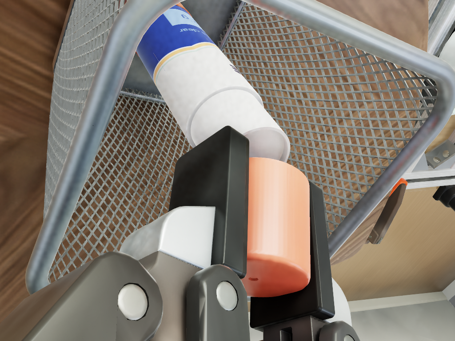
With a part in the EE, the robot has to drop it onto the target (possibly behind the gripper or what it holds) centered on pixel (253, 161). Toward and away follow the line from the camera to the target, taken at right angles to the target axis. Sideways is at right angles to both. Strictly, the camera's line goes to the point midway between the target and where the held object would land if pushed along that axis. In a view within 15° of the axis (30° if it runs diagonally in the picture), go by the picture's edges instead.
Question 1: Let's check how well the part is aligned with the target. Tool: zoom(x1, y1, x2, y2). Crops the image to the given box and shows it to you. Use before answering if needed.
zoom(150, 61, 430, 341)
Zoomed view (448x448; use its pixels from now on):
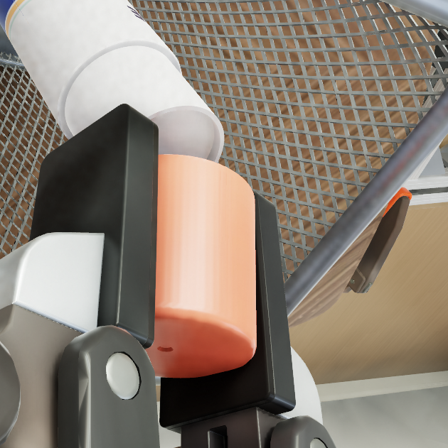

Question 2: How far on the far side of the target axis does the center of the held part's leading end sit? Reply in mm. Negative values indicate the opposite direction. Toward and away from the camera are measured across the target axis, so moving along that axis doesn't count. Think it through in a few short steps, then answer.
Leading end at (173, 200), target at (165, 160)
Gap along the axis ≈ 7.6 mm
Pushed straight on, it lands at (153, 171)
Its miss has a component of 2.0 px farther from the camera
Scale that way ≈ 3.76 px/mm
Offset = 2.0 / 3.76 = 0.5 mm
=> +0.5

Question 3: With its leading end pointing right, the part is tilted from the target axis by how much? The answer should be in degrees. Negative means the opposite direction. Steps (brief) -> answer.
Leading end at (173, 200)
20 mm back along its center line: (167, 312)
If it were straight, that would be at (233, 289)
The difference has a component of 68.3 px left
At about 6.69 px/mm, that's 68.3 / 6.69 = 10.2 mm
Its tail end leans asin(10.2 / 20) = 31° that way, so its leading end points right
=> +31
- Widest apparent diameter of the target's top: 133 px
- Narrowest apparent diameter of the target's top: 87 px
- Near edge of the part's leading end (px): (142, 155)
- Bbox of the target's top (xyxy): [104, 106, 224, 210]
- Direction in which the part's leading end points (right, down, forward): [0.09, -0.83, 0.56]
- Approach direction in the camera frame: [-0.40, -0.63, 0.67]
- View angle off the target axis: 49°
